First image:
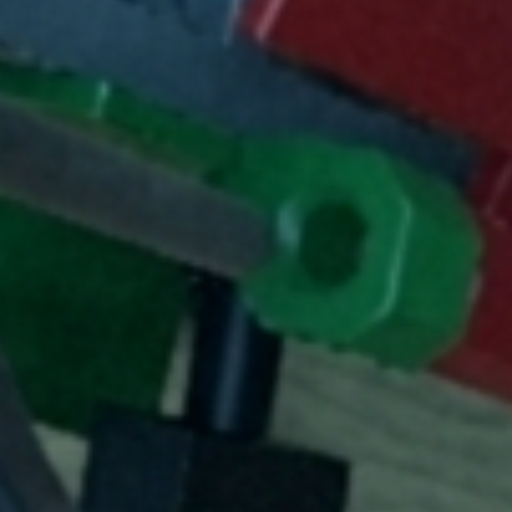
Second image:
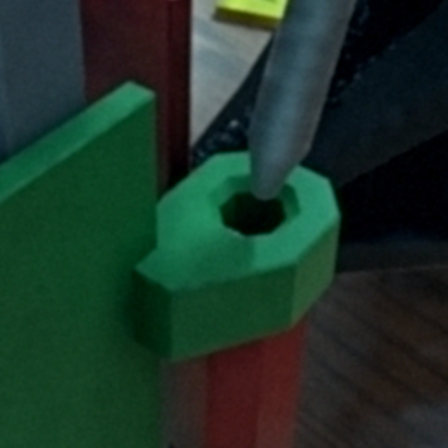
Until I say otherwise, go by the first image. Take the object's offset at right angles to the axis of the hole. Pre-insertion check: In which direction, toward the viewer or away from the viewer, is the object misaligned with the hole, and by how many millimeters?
Away from the viewer, 1.8 mm
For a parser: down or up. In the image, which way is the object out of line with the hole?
down
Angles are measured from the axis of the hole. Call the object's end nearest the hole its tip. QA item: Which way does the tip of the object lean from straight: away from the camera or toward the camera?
The tip leans 19° away from the camera.
